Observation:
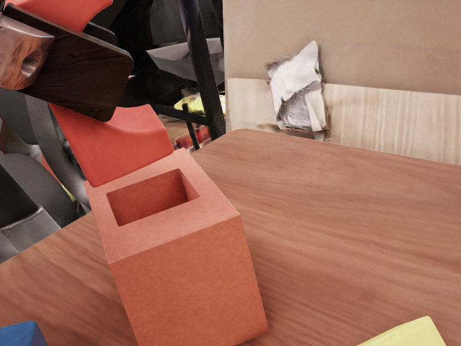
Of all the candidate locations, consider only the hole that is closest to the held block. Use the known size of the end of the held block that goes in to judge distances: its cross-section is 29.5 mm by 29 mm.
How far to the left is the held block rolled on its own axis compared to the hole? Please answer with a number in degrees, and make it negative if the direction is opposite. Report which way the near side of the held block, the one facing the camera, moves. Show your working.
Across its lower end, its midline runs from [88, 173] to [167, 139]
Matched to the hole, that would run from [88, 174] to [167, 139]
So it's rolled about 2° to the left
Final answer: 2
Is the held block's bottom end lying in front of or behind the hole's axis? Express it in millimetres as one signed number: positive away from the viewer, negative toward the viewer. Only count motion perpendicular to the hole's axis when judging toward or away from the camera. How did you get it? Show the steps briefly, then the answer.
Lower end at [128, 156], hole at [150, 195]
Gap along the axis ≈ 26.2 mm
Pushed straight in, it lands at [149, 221]
Its miss has a component of 24.8 px toward the viewer
Scale that way ≈ 1.18 px/mm
Offset = 24.8 / 1.18 = 21.0 mm
Final answer: -21.0
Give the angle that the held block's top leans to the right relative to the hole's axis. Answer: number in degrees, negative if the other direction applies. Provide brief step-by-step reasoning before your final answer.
Lower end at [128, 156]
50 mm back along its center line: [64, 16]
If it were straight, that would be at [81, 10]
The difference has a component of 17.6 px to the left
At about 3.34 px/mm, that's 17.6 / 3.34 = 5.3 mm
Its top leans asin(5.3 / 50) = 6° that way, so its lower end points to the right
Final answer: -6
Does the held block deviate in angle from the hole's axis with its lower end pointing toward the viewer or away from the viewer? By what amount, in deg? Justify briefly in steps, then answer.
If it were straight, the held block would be seen about 69° from end-on
It's seen about 68° from end-on
Its top leans 69 - 68 = 1° toward the viewer, so its lower end points away from the viewer
Final answer: away, 1°
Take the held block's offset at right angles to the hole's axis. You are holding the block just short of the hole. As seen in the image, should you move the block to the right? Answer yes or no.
Yes
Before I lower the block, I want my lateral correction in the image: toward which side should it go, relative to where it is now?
The right.
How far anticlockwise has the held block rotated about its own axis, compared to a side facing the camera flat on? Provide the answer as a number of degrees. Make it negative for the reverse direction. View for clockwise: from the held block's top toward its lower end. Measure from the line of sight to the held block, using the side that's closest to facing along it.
-1
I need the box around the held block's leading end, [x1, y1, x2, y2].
[85, 126, 176, 191]
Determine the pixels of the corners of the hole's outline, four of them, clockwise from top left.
[105, 193], [179, 167], [200, 197], [118, 227]
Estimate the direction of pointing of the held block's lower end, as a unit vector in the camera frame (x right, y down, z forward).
[0.31, 0.84, 0.45]
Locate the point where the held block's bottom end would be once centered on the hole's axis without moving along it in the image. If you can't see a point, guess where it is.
[131, 134]
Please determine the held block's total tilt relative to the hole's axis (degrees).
6°
